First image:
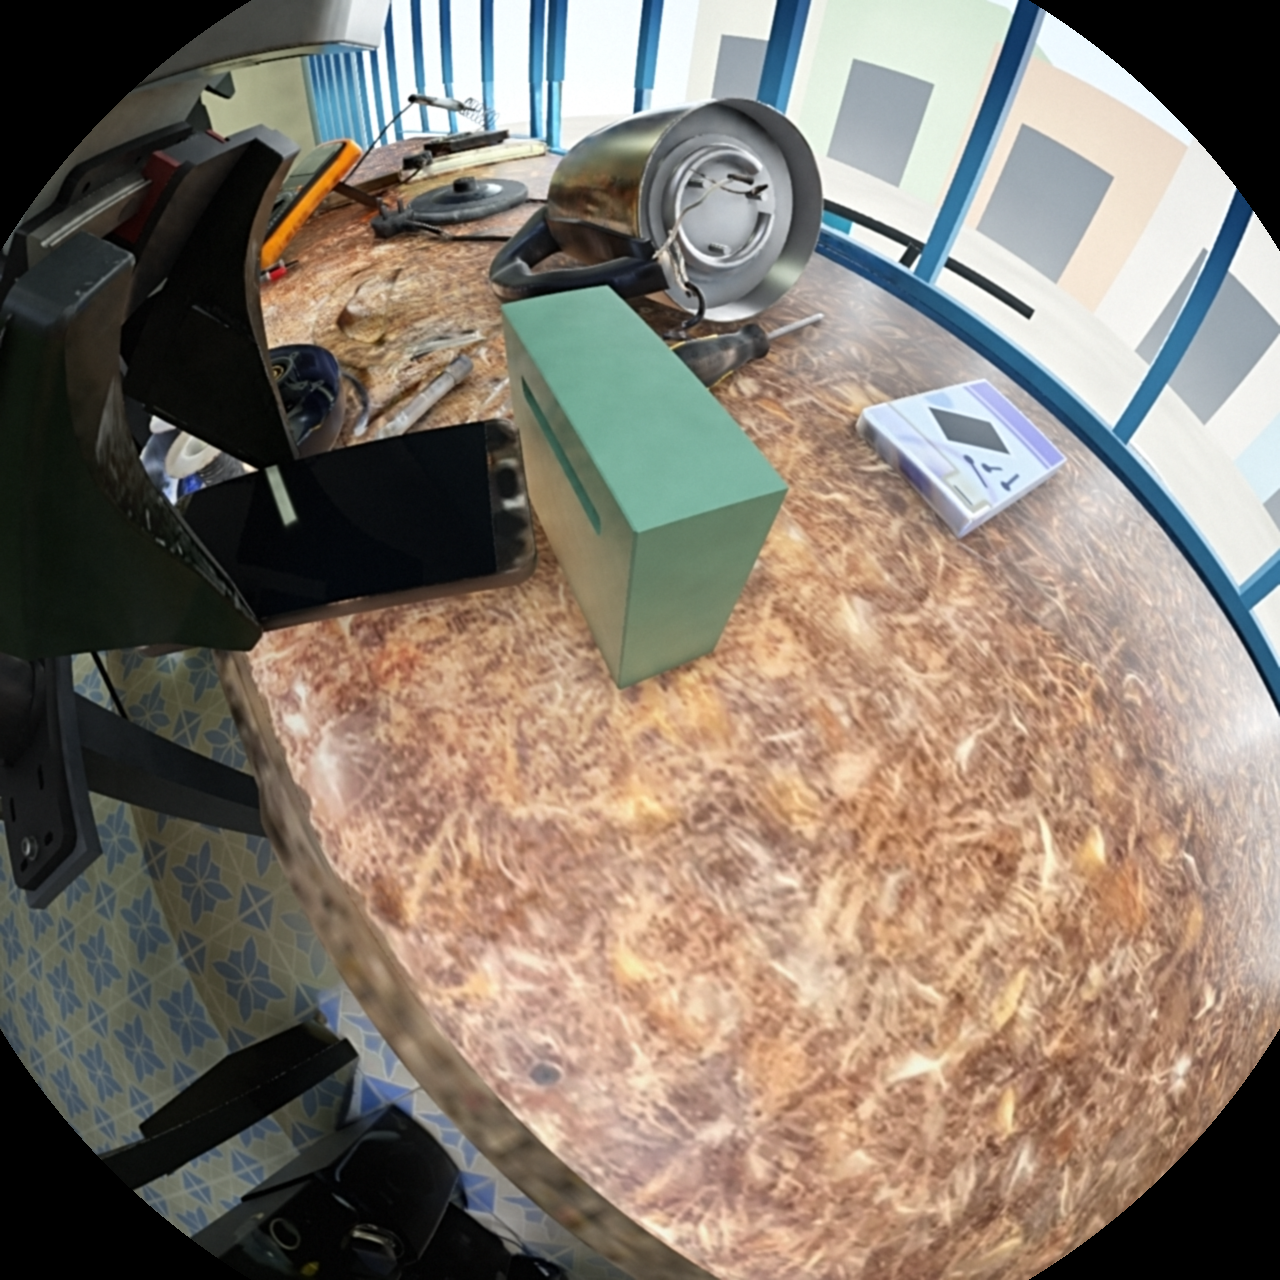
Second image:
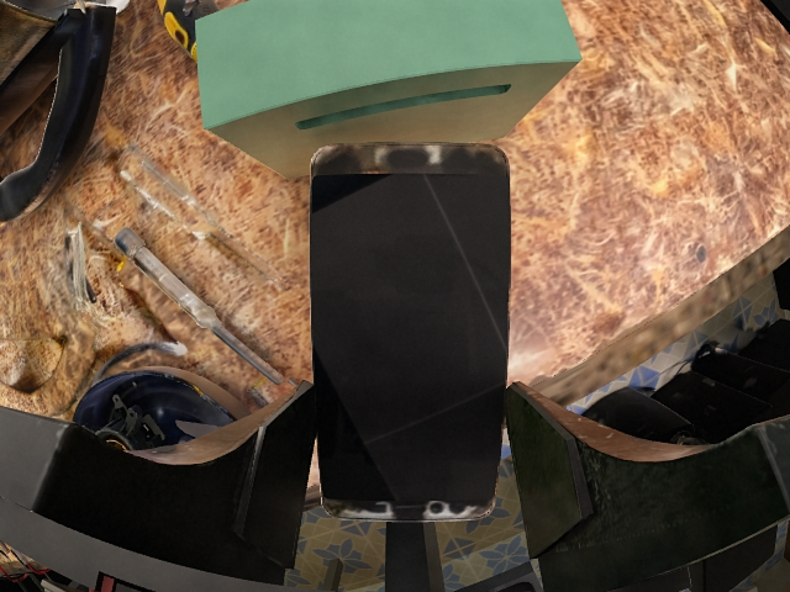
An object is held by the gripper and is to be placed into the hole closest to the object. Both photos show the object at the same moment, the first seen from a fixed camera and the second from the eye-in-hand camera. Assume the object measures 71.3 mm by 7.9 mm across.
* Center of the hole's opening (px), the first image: [555, 445]
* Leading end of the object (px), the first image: [527, 488]
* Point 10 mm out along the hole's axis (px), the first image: [524, 454]
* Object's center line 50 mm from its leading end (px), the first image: [378, 514]
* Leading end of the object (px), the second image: [410, 143]
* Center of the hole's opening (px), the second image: [404, 103]
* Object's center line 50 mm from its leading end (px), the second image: [410, 282]
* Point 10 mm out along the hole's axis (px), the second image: [411, 130]
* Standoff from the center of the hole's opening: 10.5 mm
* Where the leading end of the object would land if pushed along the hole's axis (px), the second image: [404, 117]
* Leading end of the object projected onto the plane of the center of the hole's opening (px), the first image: [557, 479]

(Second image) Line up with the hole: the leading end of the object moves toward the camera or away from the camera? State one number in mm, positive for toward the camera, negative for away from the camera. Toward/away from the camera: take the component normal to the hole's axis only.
15.0

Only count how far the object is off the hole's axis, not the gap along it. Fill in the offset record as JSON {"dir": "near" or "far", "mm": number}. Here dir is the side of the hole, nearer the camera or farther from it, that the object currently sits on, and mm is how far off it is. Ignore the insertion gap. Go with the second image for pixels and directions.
{"dir": "far", "mm": 15.0}

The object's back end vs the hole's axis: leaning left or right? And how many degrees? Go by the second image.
Left, 11 degrees

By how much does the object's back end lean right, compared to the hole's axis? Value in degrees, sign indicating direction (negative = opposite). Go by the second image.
-11

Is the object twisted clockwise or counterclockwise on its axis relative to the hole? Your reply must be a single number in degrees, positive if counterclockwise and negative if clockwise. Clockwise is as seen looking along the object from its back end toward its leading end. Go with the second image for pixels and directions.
1

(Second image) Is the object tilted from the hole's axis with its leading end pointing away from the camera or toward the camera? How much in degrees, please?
Away, 3 degrees

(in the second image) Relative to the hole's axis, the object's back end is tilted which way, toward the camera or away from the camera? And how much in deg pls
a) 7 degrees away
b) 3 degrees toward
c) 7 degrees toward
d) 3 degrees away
b

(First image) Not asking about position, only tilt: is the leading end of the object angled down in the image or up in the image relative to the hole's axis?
Down

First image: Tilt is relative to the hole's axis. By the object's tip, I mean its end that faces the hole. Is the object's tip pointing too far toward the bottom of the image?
Yes
